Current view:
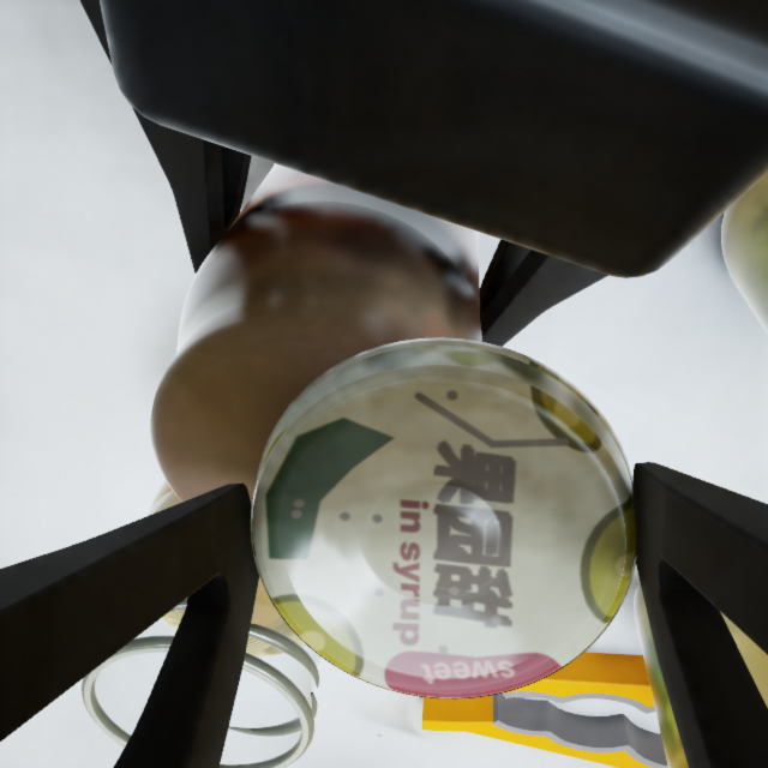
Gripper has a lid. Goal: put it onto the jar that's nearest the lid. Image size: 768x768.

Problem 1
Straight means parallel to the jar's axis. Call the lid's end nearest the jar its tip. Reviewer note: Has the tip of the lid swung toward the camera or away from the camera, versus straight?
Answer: The tip has swung 14° away from the camera.

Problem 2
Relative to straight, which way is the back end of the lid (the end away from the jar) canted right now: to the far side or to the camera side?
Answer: Camera side

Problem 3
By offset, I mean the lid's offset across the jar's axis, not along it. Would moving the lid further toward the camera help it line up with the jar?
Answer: No

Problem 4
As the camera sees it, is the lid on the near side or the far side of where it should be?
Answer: the near side

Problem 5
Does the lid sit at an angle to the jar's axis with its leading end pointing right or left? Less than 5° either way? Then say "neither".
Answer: neither

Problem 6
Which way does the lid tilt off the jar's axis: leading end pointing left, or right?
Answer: right

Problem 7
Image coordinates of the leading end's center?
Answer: (440, 515)

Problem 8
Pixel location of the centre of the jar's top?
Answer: (296, 468)

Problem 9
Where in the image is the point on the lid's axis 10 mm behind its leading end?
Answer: (438, 550)

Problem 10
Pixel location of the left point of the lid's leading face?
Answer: (258, 479)

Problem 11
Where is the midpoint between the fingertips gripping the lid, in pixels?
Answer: (437, 511)

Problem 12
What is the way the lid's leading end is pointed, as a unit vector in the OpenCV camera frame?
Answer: [0.10, -0.35, 0.93]

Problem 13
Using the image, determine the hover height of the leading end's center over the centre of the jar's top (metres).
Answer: 0.009 m

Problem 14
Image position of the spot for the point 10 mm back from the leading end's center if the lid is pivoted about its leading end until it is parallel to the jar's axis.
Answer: (438, 564)

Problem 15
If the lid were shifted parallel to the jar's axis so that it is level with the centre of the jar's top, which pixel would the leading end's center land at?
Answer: (442, 476)
